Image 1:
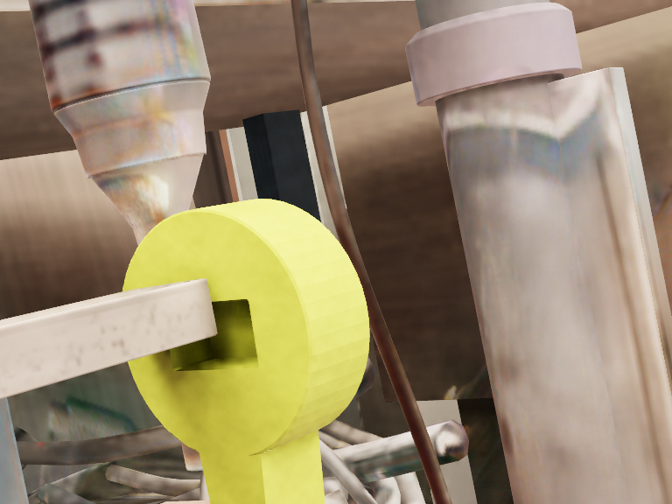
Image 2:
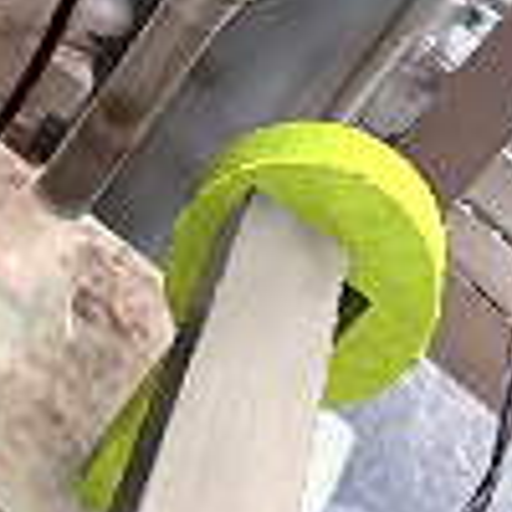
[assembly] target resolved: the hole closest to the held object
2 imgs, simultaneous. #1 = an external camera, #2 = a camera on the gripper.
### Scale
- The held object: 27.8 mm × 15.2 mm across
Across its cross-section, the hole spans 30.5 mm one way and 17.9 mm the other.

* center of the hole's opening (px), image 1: x=209, y=336
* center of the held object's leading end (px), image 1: x=173, y=311
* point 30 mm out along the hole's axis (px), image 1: x=126, y=360
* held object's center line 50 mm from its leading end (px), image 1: x=29, y=349
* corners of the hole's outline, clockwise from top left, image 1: x=162, y=305, x=248, y=298, x=259, y=368, x=173, y=371
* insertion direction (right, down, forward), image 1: [0.59, -0.14, 0.80]
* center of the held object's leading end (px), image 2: x=282, y=240
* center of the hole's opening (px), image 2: x=299, y=288
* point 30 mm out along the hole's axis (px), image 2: x=283, y=350
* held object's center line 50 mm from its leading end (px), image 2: x=252, y=346
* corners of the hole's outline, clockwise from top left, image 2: x=273, y=223, x=373, y=303, x=325, y=352, x=227, y=274
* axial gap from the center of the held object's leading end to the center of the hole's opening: 0 mm
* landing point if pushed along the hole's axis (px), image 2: x=282, y=240
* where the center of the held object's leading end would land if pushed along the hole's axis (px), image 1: x=174, y=311

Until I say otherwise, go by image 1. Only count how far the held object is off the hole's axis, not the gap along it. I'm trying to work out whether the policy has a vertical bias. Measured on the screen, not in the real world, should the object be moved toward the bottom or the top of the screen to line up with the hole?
Bottom

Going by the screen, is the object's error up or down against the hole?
The error is up on the screen.

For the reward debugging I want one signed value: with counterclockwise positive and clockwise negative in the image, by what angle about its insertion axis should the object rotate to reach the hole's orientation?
-3°

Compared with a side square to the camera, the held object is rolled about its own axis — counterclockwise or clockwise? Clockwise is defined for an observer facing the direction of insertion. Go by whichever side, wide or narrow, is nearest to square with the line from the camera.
clockwise

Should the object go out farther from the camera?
No

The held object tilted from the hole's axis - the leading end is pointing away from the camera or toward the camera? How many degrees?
away, 1°

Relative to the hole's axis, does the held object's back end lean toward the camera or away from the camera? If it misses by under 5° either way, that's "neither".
neither
